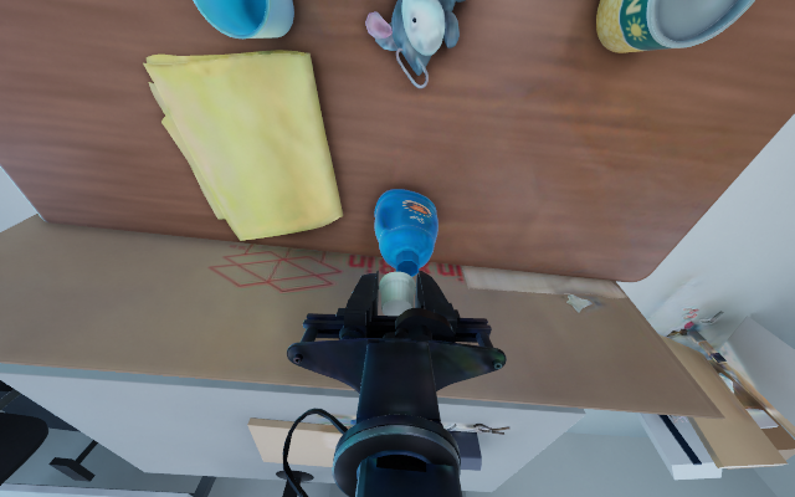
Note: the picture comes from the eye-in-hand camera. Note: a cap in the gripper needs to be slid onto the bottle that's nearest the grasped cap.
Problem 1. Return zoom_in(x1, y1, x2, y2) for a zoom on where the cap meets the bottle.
zoom_in(330, 200, 460, 330)
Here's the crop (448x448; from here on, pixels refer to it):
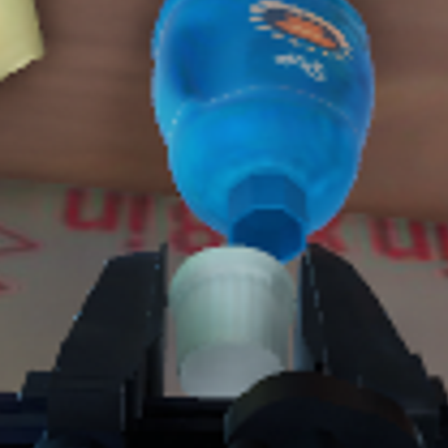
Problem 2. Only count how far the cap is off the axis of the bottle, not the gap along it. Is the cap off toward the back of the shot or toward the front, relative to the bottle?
Toward the front
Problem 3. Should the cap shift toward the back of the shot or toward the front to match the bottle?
Toward the back
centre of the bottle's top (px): (267, 235)
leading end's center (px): (232, 289)
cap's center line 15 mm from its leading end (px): (232, 342)
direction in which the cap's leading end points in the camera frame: [0.01, -0.58, 0.81]
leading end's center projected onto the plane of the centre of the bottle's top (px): (235, 207)
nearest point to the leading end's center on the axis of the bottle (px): (269, 319)
